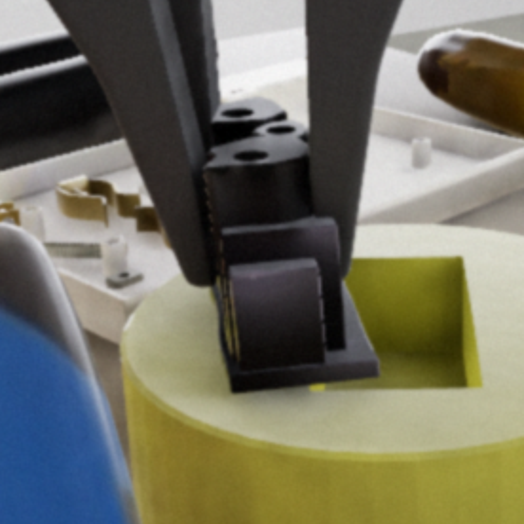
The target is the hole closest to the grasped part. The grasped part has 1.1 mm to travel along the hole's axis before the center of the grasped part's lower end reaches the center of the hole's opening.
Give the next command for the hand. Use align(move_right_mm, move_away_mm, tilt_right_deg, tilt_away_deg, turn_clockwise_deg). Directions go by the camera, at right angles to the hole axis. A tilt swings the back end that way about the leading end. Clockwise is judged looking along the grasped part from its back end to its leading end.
align(15.1, 1.6, 0, 1, 12)
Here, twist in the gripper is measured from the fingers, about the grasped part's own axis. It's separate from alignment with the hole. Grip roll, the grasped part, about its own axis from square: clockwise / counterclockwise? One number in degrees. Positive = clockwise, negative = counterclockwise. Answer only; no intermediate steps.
-11.6
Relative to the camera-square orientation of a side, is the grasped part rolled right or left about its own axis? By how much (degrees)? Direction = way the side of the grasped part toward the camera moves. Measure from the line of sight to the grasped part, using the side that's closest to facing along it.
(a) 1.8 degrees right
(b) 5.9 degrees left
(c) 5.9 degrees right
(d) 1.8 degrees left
c
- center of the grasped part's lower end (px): (284, 317)
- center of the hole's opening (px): (394, 315)
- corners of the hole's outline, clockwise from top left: (324, 258), (464, 256), (482, 387), (305, 391)
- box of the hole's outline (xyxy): [305, 256, 482, 391]
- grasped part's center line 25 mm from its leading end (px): (275, 142)
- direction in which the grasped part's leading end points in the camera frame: [0.01, 0.94, 0.33]
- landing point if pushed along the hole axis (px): (284, 325)
